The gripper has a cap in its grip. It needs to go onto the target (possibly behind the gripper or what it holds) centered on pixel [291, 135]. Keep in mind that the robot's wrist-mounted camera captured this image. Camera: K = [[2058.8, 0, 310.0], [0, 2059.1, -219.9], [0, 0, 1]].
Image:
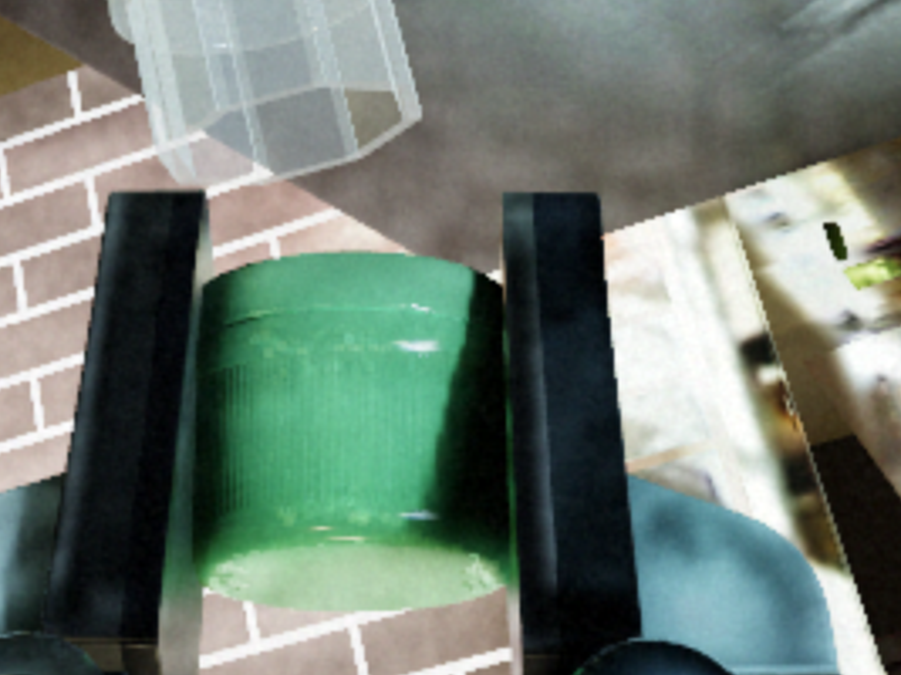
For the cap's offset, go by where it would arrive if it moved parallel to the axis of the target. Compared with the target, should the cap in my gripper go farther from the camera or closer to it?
It should go closer to the camera.

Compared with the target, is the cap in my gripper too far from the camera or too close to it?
It's too far from the camera.

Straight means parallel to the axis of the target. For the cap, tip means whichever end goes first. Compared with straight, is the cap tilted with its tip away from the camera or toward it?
It's tilted with its tip away from the camera.

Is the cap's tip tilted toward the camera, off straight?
No.

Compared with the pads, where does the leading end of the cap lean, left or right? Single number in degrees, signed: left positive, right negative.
1

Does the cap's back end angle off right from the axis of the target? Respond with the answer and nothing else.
No

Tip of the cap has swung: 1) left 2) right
2
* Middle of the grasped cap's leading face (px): (351, 307)
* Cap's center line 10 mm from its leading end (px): (352, 440)
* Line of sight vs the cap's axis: 71°
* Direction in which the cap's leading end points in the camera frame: [0.00, -0.83, 0.55]
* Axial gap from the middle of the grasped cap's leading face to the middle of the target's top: 11.3 mm
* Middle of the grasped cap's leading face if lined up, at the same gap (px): (325, 281)
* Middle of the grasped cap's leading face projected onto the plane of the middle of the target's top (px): (318, 168)
